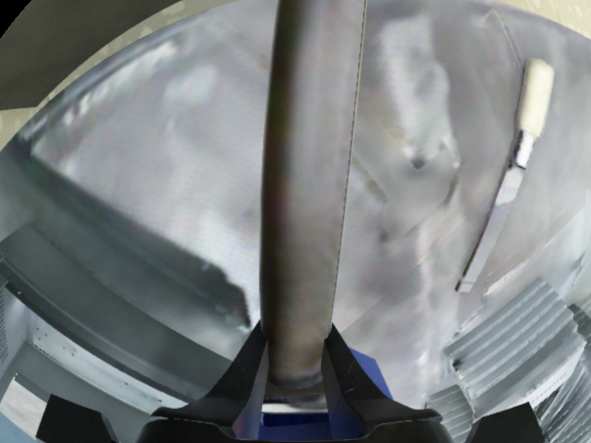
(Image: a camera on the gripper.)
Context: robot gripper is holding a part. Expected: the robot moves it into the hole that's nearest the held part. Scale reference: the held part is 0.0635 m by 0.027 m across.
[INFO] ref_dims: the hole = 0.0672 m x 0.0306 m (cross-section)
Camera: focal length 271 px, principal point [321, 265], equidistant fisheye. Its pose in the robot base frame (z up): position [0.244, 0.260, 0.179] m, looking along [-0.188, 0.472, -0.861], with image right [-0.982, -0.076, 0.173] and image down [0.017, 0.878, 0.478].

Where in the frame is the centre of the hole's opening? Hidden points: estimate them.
[311, 403]

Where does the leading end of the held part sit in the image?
[302, 397]

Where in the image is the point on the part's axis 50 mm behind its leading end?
[305, 350]

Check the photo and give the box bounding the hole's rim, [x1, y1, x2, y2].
[258, 379, 367, 427]

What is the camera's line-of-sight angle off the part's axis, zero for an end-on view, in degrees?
29°

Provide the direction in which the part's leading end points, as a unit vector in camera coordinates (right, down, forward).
[-0.07, 0.83, 0.55]

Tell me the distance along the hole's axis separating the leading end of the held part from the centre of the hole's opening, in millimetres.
5.2 mm

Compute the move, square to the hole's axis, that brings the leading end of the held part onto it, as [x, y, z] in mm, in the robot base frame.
[-5.6, 0.0, 1.5]

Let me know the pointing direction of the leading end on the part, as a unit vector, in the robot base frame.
[-0.02, 1.00, -0.09]

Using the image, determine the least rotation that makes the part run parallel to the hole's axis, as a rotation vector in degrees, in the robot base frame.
[5, 0, -1]

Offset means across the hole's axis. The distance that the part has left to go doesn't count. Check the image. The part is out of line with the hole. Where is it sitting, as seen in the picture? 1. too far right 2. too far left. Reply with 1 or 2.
2

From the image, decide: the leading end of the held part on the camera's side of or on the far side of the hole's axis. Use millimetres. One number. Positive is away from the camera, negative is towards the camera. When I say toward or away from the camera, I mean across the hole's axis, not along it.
+0.3

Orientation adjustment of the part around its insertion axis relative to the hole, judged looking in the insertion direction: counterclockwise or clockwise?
counterclockwise

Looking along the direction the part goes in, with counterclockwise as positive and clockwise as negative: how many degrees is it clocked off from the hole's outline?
-6°

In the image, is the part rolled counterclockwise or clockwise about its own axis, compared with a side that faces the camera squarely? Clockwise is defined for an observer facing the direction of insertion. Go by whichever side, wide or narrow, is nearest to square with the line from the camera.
counterclockwise

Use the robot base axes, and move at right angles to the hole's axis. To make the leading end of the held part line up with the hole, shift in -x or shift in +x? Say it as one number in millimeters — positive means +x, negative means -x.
-5.6
